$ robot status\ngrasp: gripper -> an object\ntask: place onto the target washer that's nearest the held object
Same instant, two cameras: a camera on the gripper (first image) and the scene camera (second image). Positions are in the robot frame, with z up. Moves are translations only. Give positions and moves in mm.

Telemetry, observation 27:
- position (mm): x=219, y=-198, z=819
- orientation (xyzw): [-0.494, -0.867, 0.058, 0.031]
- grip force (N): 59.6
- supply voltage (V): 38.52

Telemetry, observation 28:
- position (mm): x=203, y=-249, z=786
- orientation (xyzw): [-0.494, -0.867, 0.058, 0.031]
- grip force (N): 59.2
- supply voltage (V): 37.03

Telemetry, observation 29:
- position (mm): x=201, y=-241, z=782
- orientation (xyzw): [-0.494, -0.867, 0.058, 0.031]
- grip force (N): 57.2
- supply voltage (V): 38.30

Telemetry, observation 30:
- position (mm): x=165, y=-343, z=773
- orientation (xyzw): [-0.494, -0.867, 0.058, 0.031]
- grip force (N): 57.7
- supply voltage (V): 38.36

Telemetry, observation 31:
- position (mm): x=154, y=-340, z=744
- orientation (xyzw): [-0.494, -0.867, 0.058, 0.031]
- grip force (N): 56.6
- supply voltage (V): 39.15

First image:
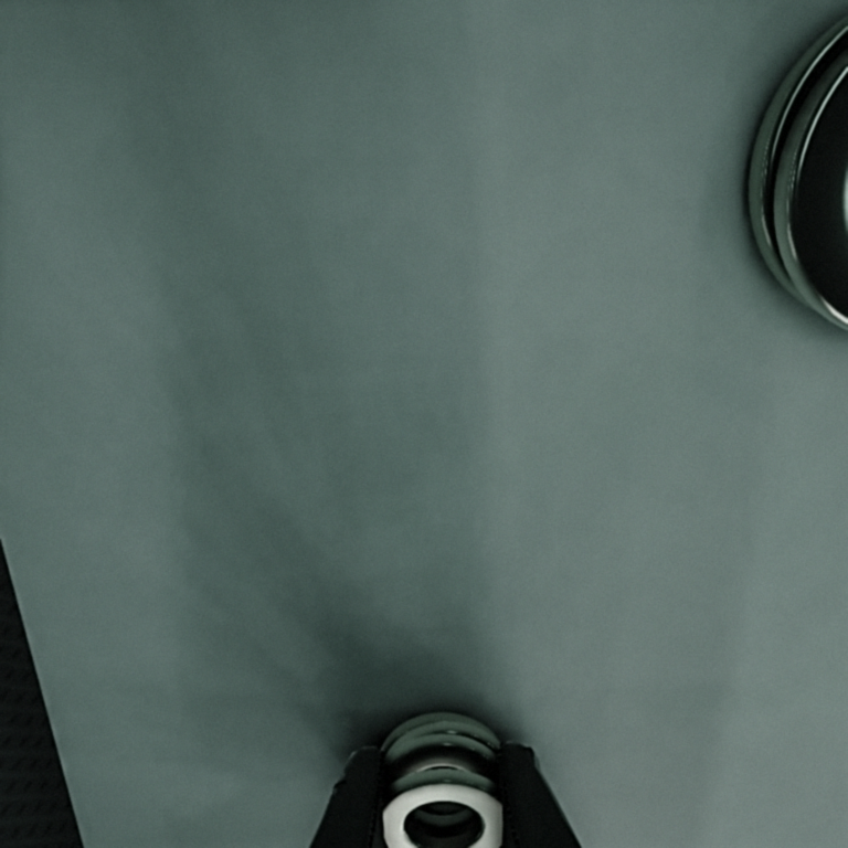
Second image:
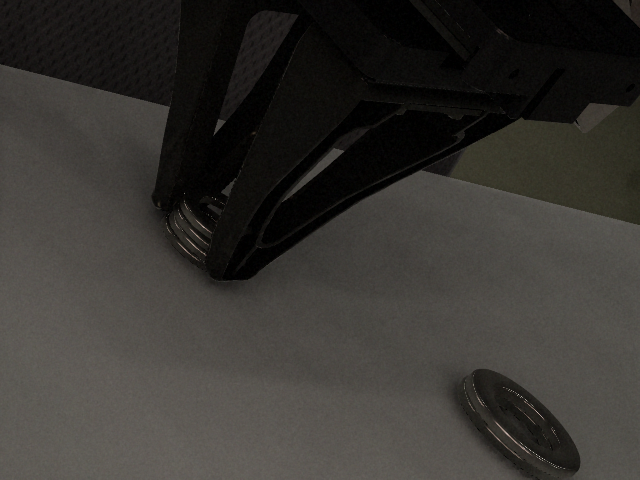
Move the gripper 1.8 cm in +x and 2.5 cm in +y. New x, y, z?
x=172, y=-315, z=744
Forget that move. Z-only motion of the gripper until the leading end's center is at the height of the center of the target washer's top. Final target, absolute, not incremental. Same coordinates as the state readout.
x=154, y=-340, z=742
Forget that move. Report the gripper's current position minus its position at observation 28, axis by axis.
x=-49, y=-91, z=-42
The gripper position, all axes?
x=154, y=-340, z=744
